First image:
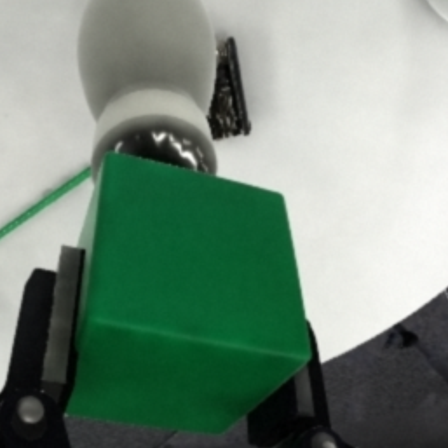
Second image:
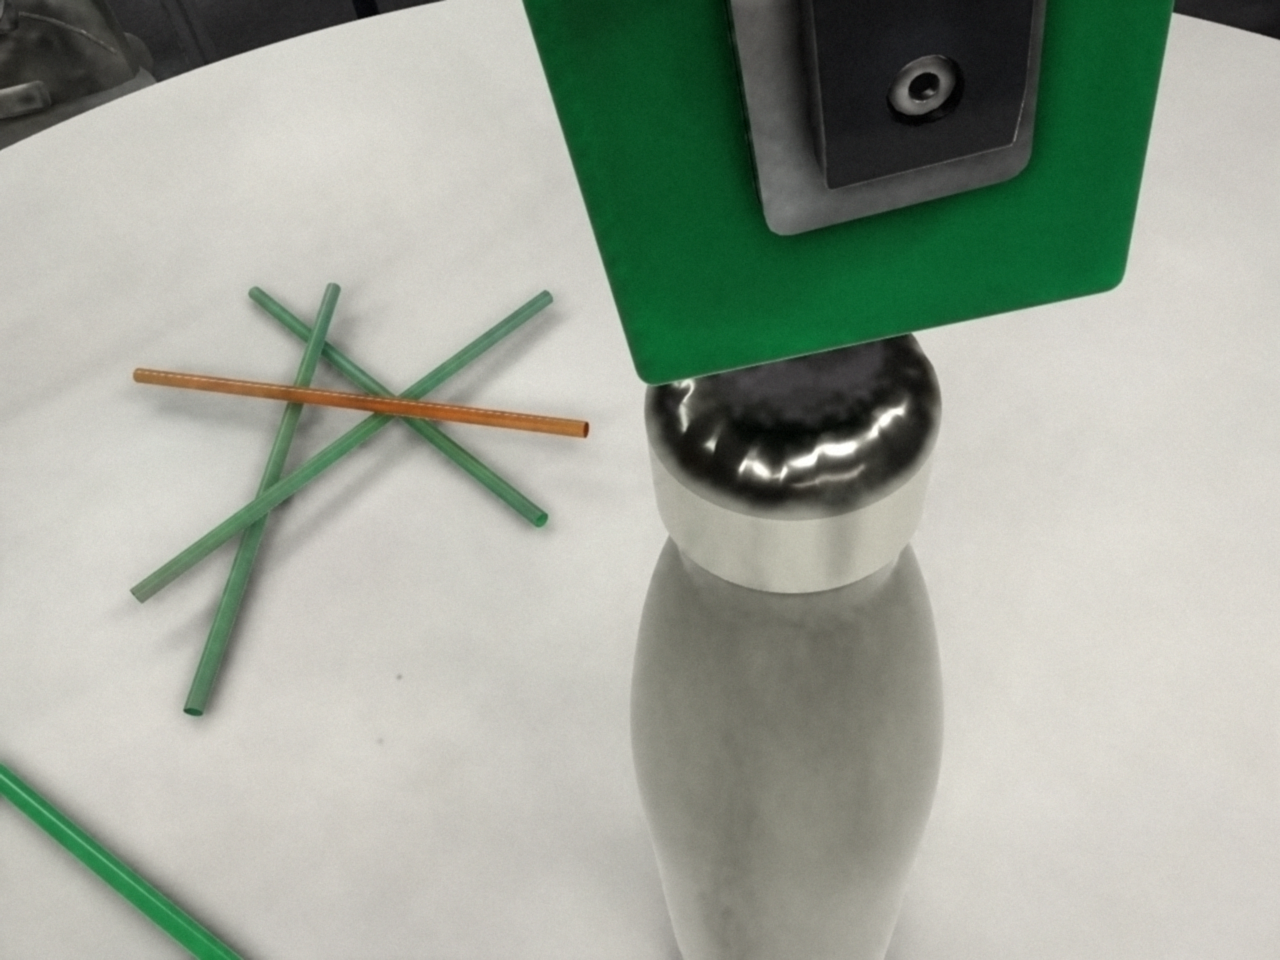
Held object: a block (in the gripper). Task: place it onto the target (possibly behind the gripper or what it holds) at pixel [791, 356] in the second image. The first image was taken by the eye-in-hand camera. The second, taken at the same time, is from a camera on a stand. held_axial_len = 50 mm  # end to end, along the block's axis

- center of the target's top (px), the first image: (155, 186)
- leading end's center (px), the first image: (170, 230)
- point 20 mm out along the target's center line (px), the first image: (158, 227)
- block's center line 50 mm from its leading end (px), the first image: (168, 392)
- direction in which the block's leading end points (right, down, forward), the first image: [0.05, -0.79, 0.61]
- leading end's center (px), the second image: (831, 210)
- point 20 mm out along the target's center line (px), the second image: (794, 238)
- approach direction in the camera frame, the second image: [0.10, 0.64, 0.76]
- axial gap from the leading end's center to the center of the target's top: 25 mm
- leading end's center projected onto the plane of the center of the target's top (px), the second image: (823, 363)
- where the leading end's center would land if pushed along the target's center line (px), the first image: (165, 178)

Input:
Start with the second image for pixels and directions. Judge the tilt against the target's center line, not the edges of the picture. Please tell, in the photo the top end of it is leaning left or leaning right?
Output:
left

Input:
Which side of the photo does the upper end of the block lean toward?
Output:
The left.

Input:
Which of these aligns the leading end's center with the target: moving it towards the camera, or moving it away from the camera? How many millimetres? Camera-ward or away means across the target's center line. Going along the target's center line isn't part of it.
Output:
away, 1 mm

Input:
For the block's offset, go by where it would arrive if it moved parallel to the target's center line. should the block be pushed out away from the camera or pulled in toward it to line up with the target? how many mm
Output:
pushed out away from the camera, 1 mm

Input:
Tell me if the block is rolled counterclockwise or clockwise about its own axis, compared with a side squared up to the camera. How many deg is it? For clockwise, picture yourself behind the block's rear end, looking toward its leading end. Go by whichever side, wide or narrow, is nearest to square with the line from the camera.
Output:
counterclockwise, 8°

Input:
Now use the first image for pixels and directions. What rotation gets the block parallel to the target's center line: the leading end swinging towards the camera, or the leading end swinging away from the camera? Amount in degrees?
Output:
away, 6°

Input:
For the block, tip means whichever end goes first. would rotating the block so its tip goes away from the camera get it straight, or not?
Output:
yes

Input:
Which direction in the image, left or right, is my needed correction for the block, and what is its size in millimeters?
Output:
Left, 3 mm
